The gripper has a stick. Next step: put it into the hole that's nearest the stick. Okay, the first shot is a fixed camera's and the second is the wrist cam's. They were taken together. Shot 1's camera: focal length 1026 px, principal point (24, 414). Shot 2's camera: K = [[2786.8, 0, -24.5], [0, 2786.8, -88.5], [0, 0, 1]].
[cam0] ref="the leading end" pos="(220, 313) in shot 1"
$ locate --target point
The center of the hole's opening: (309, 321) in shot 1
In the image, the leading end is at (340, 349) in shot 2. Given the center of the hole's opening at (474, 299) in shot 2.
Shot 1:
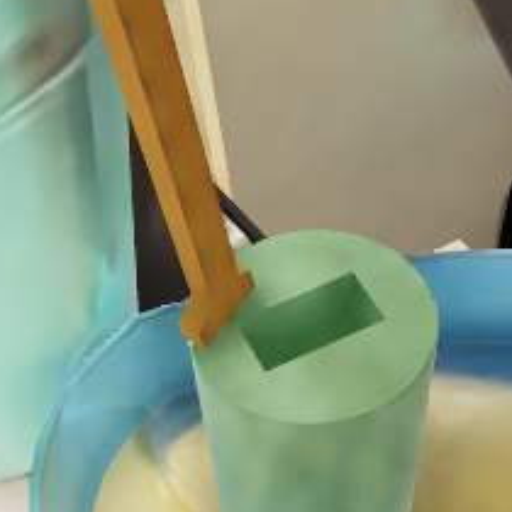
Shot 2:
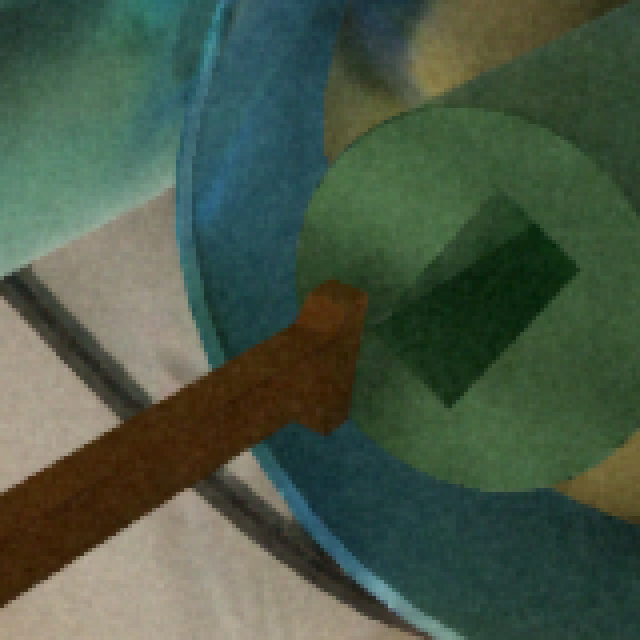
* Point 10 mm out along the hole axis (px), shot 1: (308, 265)
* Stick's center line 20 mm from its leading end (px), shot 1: (183, 196)
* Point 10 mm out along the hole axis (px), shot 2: (420, 335)
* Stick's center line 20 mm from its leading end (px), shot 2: (193, 439)
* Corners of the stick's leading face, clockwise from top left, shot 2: (331, 278), (369, 291), (348, 420), (311, 405)
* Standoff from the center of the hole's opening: 2.6 mm
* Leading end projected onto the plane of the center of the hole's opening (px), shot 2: (354, 340)
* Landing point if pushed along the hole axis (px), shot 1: (222, 326)
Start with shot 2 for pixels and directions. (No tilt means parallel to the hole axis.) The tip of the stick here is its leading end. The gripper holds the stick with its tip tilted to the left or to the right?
The tip is tilted to the right.
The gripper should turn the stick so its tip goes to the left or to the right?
So the tip goes to the left.
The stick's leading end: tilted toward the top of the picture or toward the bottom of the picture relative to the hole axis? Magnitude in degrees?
3° up
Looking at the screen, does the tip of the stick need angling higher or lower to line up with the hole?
Lower
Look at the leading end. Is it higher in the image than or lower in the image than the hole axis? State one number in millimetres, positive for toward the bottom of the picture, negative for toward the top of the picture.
4.3
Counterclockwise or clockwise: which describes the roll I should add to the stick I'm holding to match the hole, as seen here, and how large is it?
Clockwise, 29°.
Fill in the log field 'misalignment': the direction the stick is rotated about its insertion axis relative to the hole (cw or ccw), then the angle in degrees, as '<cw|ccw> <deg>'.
ccw 29
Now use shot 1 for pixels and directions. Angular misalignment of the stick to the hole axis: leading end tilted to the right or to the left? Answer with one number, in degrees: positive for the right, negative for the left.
6
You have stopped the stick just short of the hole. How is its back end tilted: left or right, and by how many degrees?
Left, 6°
